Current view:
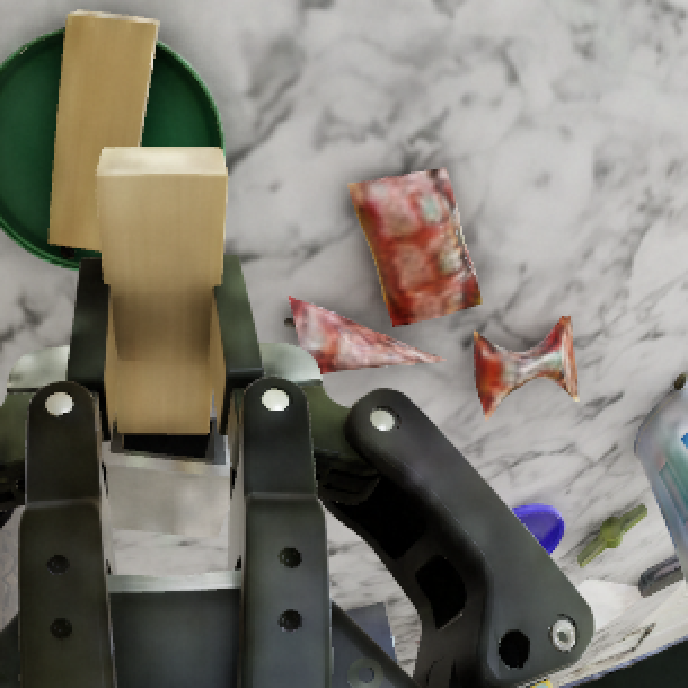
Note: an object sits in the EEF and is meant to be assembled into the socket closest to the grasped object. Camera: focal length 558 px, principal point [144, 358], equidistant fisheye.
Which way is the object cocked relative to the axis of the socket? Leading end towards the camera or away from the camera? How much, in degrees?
7.5° away
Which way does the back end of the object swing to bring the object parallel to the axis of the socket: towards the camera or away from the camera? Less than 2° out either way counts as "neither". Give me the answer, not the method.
Away
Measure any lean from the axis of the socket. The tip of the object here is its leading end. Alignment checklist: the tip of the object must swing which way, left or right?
left
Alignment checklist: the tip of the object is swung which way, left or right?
right
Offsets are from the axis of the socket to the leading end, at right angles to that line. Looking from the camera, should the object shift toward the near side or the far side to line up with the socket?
Near side
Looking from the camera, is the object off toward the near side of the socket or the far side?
Far side
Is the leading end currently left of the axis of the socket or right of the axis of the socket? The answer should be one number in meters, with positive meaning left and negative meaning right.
0.003
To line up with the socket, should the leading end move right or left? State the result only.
Right
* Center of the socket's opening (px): [169, 435]
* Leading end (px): [163, 414]
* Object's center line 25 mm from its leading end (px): [163, 349]
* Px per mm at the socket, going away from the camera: 2.4
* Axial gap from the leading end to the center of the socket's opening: 0.005 m
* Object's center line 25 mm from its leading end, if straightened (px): [175, 342]
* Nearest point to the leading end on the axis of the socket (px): [171, 423]
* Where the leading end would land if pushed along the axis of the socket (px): [161, 426]
